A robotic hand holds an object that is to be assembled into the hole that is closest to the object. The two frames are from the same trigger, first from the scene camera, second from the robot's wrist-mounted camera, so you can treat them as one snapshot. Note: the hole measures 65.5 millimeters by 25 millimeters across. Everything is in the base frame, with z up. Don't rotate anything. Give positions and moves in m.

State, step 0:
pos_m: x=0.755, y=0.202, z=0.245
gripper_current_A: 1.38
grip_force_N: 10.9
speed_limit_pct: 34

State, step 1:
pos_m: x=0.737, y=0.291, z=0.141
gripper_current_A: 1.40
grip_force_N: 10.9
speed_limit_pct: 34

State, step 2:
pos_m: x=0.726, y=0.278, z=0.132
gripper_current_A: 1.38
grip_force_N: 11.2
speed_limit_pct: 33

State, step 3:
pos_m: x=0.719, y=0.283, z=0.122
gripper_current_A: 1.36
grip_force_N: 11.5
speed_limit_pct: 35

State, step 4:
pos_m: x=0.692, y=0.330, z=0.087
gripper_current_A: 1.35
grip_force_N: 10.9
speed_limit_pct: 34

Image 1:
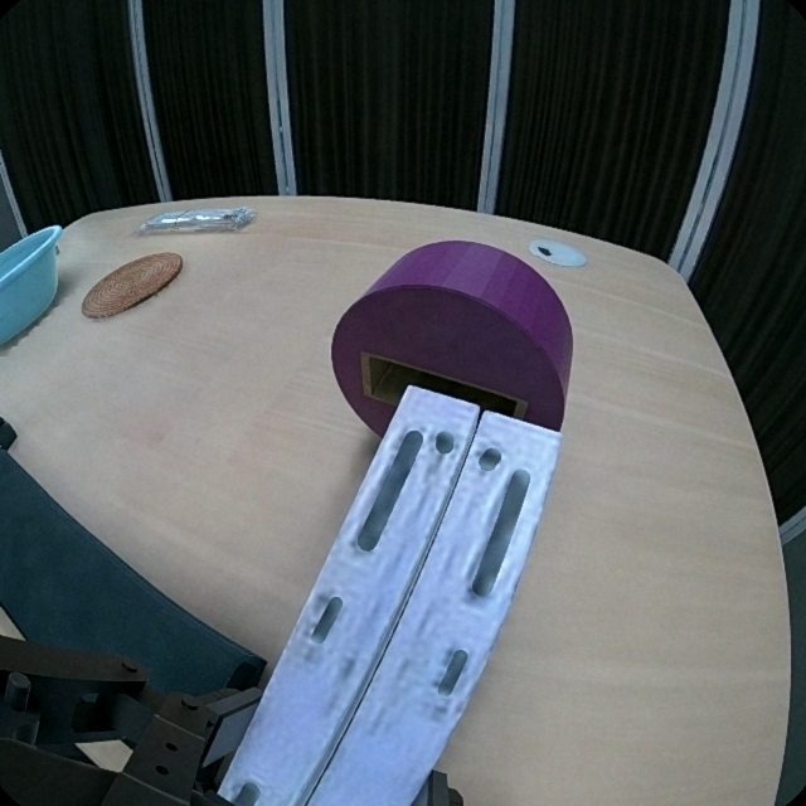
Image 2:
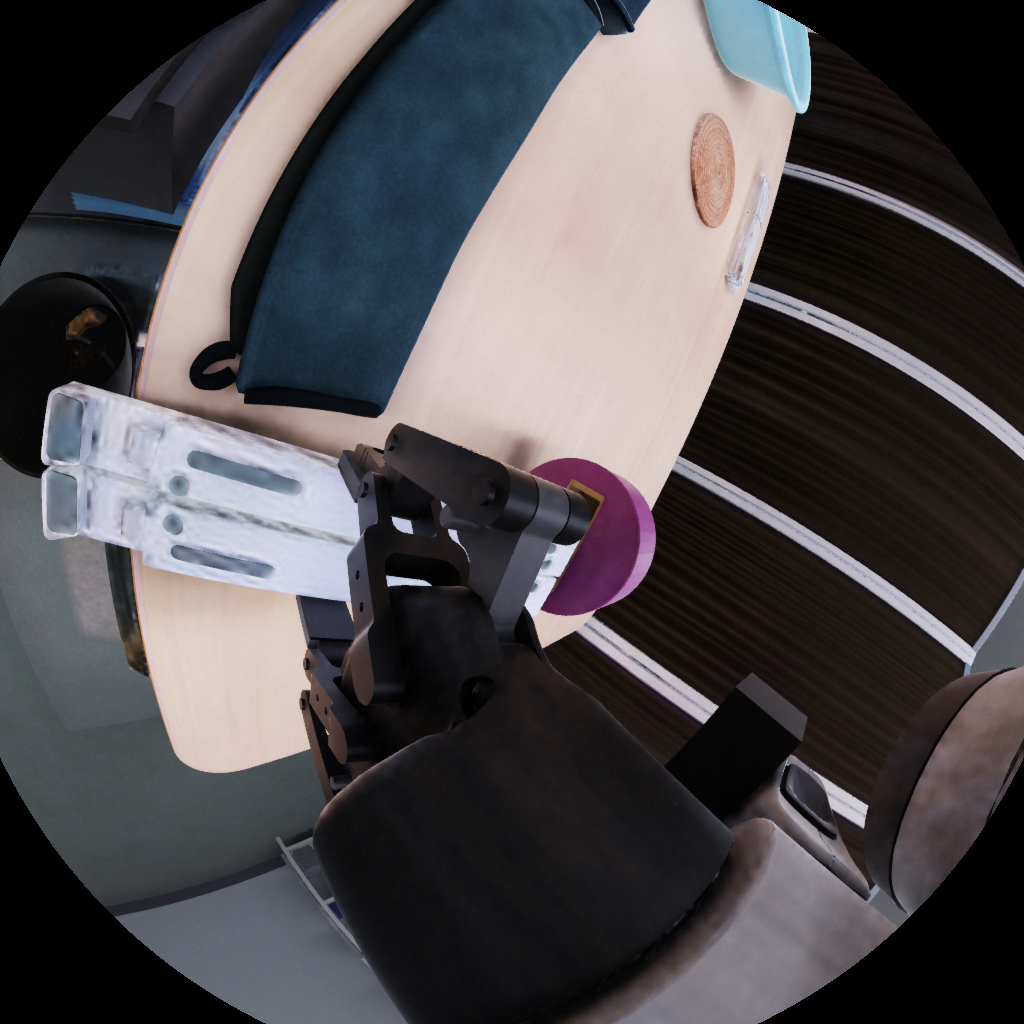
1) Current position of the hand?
x=0.692, y=0.330, z=0.087

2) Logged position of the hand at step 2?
x=0.726, y=0.278, z=0.132
